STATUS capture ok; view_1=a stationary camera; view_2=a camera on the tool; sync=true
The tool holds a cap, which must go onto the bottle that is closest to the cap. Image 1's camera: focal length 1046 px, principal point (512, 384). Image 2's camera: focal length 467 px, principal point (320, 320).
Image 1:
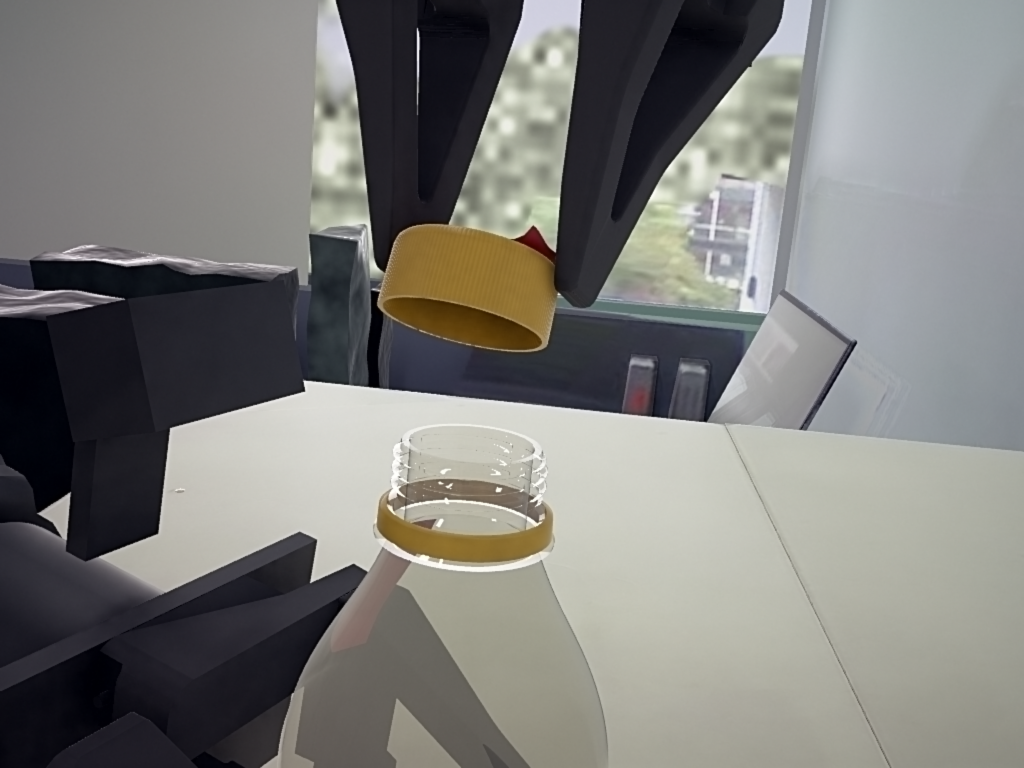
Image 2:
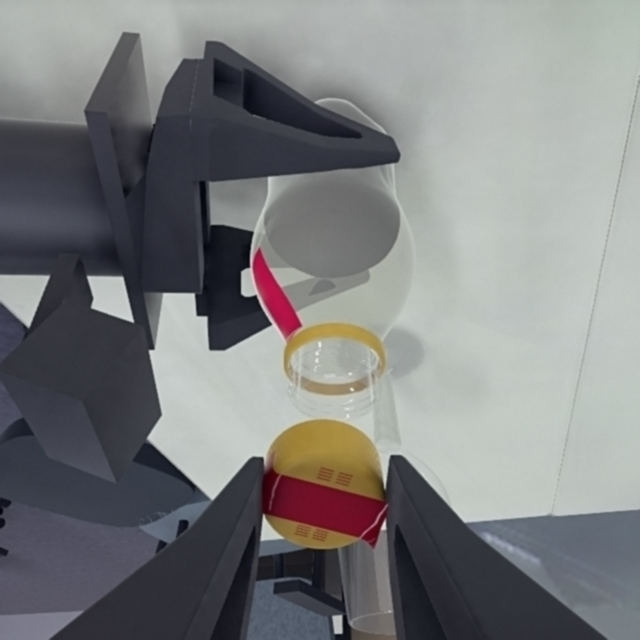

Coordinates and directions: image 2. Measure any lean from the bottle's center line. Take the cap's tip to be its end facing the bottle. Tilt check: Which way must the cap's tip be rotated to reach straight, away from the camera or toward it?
The tip must be rotated 24.9° toward the camera.
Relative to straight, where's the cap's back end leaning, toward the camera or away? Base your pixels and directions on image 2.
It's leaning toward the camera.
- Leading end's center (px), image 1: (462, 325)
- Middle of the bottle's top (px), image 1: (472, 442)
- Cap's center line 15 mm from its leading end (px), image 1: (482, 243)
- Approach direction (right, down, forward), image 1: [-0.08, 0.97, 0.23]
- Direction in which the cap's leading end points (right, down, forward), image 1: [-0.22, 0.96, -0.18]
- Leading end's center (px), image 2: (322, 468)
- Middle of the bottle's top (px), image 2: (335, 400)
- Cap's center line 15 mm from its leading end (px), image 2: (322, 512)
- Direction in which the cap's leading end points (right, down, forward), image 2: [0.01, -0.37, 0.93]
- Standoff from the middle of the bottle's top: 20 mm
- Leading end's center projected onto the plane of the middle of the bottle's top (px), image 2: (323, 400)
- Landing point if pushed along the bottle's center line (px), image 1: (454, 439)
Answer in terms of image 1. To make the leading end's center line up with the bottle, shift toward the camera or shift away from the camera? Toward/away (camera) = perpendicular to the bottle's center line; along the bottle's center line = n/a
Toward
